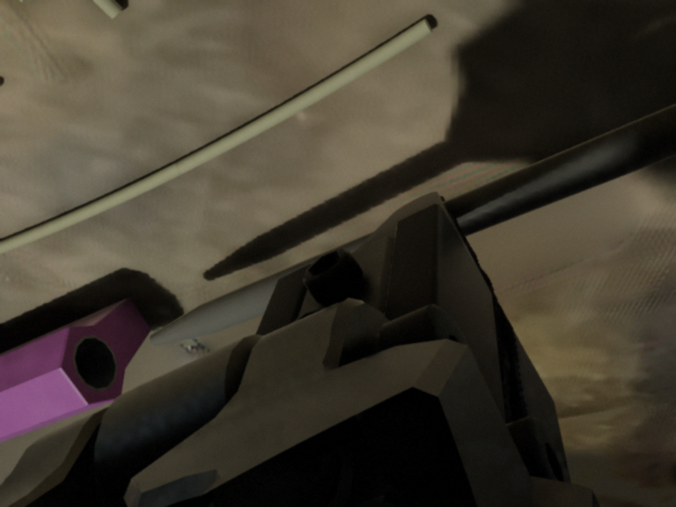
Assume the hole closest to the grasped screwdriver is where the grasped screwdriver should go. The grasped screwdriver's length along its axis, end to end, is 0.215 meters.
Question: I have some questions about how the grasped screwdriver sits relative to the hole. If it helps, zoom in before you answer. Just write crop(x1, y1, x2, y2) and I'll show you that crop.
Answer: crop(40, 210, 270, 440)
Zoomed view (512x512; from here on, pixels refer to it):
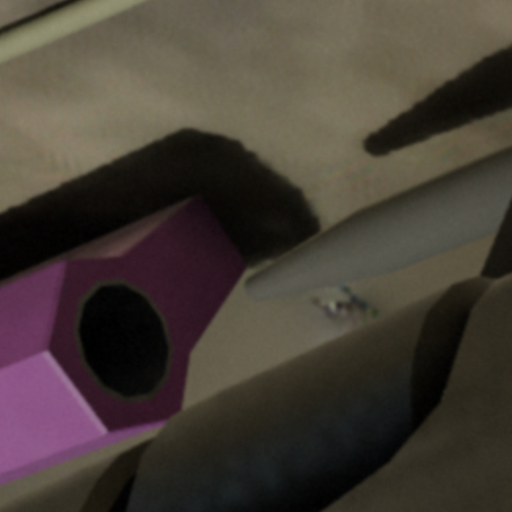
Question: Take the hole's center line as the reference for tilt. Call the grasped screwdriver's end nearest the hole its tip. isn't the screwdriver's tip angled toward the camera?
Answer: no
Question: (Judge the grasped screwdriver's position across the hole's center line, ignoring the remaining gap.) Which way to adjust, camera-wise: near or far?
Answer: Near.
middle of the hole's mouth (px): (125,340)
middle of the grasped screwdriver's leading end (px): (255,288)
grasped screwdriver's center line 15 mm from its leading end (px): (377,239)
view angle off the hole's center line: 47°
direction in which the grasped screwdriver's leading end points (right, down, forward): [-0.80, 0.33, 0.49]
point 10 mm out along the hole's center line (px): (210,305)
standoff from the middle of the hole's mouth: 12.7 mm
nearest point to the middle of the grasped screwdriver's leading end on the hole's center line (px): (233,296)
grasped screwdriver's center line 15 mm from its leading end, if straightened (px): (391,233)
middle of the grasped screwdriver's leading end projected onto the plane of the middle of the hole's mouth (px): (147,331)
